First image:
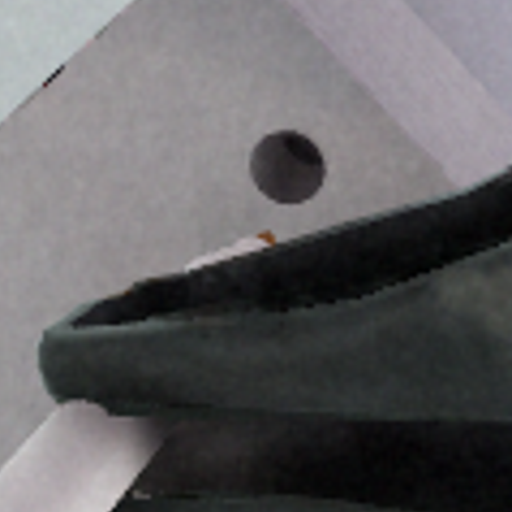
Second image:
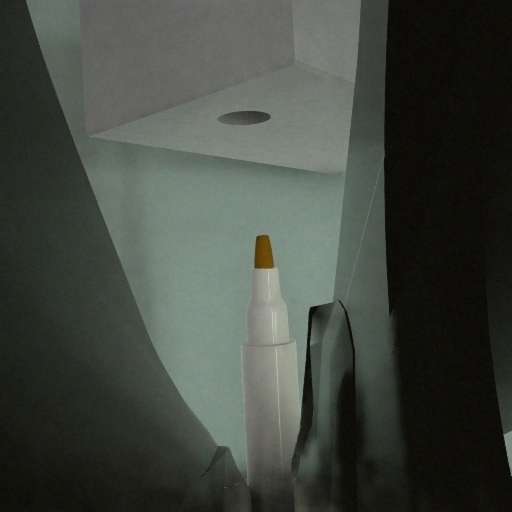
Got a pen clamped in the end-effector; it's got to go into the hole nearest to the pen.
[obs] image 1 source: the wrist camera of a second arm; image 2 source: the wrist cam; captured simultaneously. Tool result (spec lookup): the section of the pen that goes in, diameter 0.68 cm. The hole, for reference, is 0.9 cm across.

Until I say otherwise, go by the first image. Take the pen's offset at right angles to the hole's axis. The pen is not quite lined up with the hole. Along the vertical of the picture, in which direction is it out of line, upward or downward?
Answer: Downward
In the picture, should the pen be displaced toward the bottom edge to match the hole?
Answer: No
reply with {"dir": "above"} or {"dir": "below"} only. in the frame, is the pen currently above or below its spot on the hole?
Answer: {"dir": "below"}
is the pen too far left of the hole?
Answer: no
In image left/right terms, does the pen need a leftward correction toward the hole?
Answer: Yes
